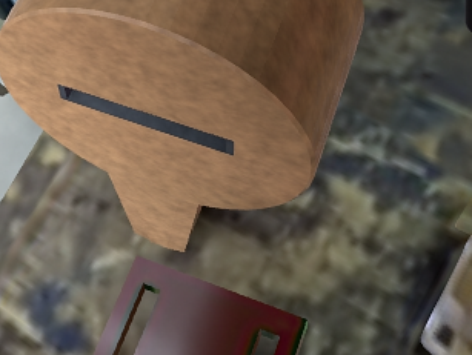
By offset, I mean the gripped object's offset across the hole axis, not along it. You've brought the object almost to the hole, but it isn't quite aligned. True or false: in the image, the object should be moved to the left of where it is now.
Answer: True
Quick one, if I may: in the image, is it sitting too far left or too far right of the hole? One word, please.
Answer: right
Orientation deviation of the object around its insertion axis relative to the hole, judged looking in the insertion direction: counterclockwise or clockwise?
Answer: counterclockwise
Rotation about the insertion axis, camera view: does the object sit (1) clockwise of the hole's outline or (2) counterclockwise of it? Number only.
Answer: 2
